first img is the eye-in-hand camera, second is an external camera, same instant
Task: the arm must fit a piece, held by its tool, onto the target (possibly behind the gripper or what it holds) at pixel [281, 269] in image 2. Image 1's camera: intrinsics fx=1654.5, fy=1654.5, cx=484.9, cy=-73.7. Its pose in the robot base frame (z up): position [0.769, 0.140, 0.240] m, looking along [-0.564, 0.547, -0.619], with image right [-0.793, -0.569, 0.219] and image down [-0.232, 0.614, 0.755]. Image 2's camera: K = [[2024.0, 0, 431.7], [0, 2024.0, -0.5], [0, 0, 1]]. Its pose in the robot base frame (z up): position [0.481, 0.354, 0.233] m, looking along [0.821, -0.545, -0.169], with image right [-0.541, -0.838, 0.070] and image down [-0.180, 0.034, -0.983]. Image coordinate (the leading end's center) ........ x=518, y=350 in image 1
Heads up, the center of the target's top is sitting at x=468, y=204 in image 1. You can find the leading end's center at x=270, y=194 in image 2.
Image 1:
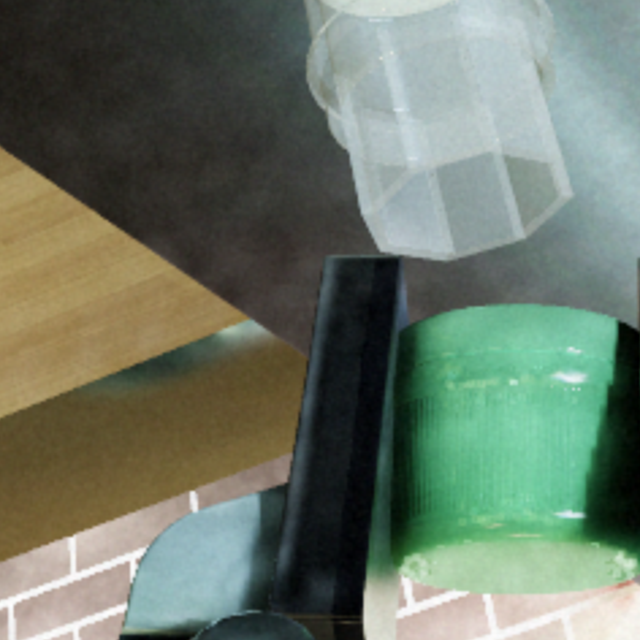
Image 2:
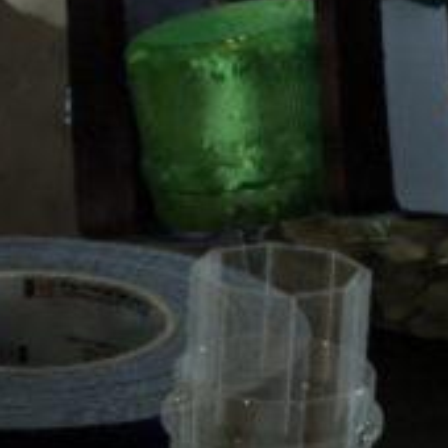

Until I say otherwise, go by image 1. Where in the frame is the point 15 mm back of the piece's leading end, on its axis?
x=519, y=513

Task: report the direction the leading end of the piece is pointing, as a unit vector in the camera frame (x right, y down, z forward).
[0.00, -0.83, 0.55]

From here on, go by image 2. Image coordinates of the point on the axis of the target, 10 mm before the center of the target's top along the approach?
x=286, y=184

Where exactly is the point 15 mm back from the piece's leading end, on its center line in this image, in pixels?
x=244, y=62

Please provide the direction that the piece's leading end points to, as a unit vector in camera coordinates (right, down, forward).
[0.17, 0.97, 0.18]

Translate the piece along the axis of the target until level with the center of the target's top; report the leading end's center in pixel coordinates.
x=264, y=293

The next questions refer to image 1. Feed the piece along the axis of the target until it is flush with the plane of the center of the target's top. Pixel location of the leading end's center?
x=492, y=246

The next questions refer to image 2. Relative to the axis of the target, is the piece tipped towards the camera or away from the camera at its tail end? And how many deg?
0°

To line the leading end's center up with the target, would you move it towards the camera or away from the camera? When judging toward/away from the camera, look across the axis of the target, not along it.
Away

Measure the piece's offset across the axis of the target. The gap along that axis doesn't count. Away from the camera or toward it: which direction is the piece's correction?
Away from the camera.

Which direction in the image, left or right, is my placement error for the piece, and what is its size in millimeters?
Left, 1.7 mm

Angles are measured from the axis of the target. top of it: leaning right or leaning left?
left

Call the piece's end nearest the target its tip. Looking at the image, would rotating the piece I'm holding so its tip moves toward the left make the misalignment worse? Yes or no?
No
